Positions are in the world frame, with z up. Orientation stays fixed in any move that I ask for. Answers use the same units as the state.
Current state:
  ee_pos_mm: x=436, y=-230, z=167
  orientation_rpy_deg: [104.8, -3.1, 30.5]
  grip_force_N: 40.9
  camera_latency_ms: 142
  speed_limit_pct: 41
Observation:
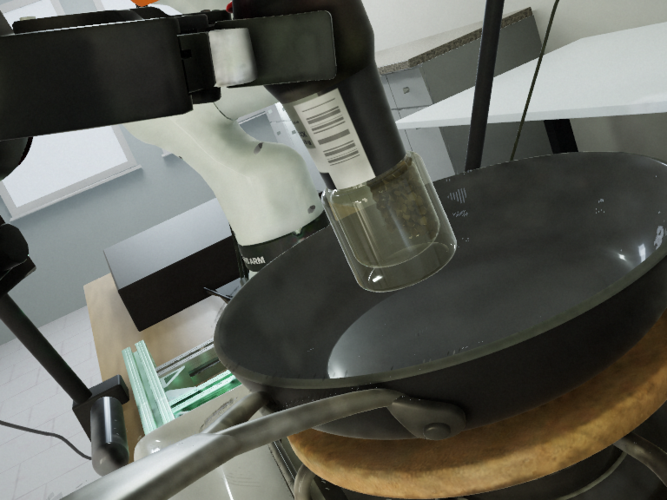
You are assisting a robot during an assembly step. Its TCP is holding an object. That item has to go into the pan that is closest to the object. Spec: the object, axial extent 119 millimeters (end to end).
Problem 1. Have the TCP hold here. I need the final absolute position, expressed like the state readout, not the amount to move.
x=436, y=-230, z=167
